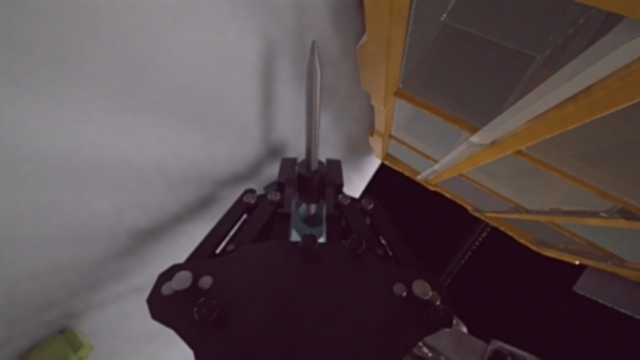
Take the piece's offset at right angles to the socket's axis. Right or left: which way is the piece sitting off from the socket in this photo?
left

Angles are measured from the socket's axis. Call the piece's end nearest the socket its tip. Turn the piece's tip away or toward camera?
away

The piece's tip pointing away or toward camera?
toward
